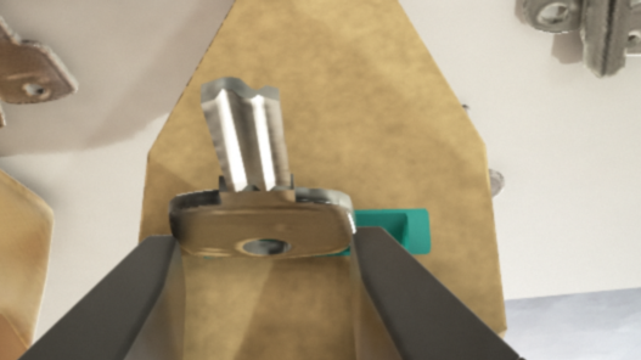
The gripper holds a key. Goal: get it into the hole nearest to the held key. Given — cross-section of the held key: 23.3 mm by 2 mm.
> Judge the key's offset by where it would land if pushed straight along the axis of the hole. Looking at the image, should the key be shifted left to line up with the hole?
No
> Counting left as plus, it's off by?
6.8 mm
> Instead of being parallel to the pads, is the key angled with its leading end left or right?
right
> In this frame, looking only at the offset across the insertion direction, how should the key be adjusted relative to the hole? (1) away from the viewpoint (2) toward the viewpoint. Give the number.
1
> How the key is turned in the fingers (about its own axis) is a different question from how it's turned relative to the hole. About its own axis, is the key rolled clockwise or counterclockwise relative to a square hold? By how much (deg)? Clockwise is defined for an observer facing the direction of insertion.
2° clockwise
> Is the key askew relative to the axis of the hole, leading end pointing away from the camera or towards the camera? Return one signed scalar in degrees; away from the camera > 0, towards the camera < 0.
9
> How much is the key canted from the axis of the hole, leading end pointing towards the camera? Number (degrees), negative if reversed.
-9
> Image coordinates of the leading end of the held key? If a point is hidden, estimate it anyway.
(269, 253)
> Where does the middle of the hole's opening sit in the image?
(315, 233)
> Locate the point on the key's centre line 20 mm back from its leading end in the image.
(257, 199)
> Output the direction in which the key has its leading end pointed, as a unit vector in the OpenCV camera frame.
[0.04, 0.35, 0.94]
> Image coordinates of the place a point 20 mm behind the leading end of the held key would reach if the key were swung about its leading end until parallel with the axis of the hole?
(255, 176)
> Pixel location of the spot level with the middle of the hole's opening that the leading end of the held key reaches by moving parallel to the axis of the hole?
(273, 275)
